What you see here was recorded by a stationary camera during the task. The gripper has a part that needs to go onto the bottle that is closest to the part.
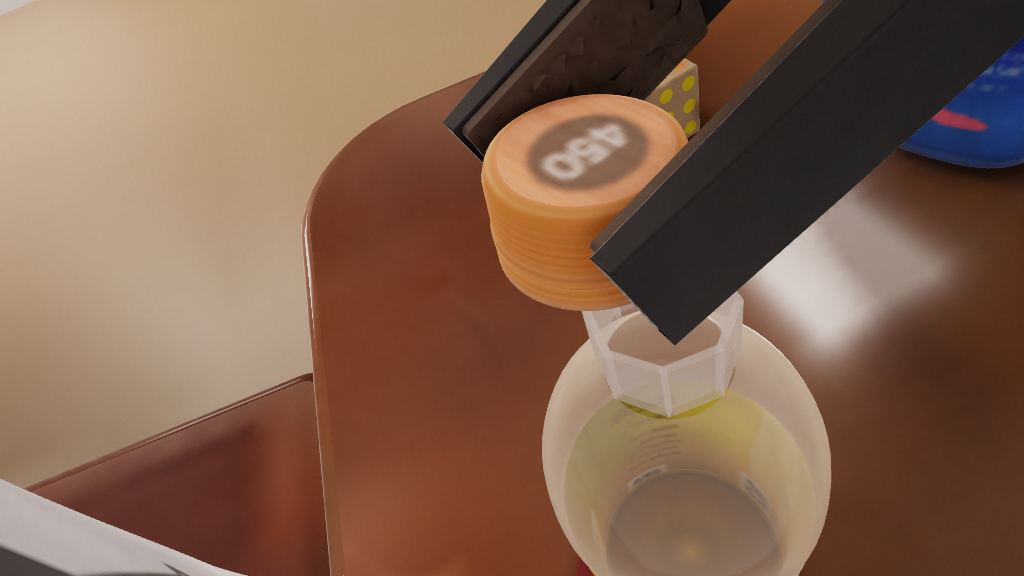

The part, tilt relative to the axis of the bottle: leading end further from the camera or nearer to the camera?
nearer
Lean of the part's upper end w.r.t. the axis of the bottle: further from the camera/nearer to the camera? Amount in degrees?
further, 2°
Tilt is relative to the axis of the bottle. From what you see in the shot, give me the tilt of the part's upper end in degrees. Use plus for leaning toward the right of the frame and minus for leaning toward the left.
5°
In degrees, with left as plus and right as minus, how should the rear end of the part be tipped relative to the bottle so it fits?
+5°
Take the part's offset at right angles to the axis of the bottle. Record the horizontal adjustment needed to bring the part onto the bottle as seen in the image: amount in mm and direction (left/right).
9 mm right
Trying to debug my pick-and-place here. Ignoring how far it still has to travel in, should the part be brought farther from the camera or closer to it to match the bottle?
Closer
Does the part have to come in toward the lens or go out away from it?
in
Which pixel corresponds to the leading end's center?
(591, 238)
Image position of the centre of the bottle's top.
(659, 305)
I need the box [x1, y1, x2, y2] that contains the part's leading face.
[498, 177, 689, 312]
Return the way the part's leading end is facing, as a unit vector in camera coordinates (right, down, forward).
[0.17, 0.65, 0.74]
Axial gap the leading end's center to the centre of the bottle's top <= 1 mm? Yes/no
no
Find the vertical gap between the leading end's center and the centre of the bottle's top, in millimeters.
10 mm
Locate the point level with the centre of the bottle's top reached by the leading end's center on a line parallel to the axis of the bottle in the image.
(600, 277)
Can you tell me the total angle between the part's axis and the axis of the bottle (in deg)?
6°
